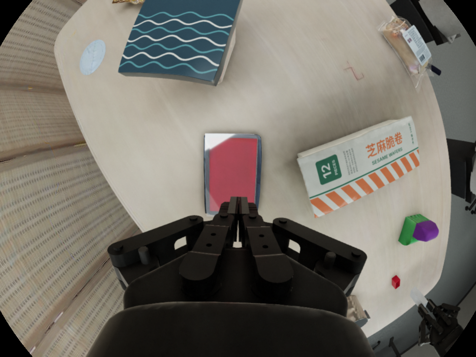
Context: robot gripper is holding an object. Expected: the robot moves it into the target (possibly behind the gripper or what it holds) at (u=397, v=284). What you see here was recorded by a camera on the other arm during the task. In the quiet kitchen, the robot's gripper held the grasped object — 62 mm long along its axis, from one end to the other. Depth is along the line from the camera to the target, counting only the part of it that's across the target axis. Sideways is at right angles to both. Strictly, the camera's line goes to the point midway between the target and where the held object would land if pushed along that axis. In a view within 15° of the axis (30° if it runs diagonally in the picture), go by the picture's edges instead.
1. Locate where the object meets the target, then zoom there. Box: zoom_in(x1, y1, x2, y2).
zoom_in(350, 240, 450, 340)
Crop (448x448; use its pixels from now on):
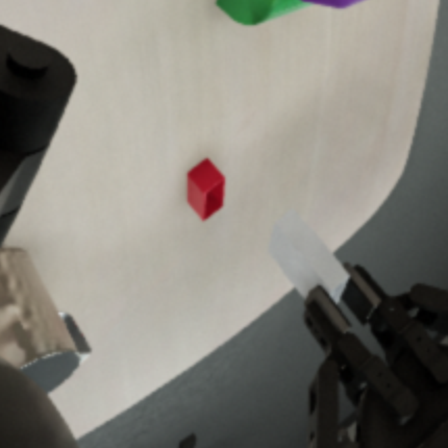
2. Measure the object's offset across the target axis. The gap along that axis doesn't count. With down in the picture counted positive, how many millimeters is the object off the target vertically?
-18.2 mm
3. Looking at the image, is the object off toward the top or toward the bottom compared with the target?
It's off toward the top of the image.
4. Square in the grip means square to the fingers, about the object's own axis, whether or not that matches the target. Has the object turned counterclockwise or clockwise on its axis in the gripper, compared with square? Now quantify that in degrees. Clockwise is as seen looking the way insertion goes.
1.5° counterclockwise
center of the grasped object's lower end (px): [279, 230]
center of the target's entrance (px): [214, 200]
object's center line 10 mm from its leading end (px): [288, 240]
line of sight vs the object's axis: 70.4°
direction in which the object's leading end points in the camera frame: [0.03, -0.25, 0.97]
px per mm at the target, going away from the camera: 0.6
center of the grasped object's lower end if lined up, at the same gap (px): [258, 253]
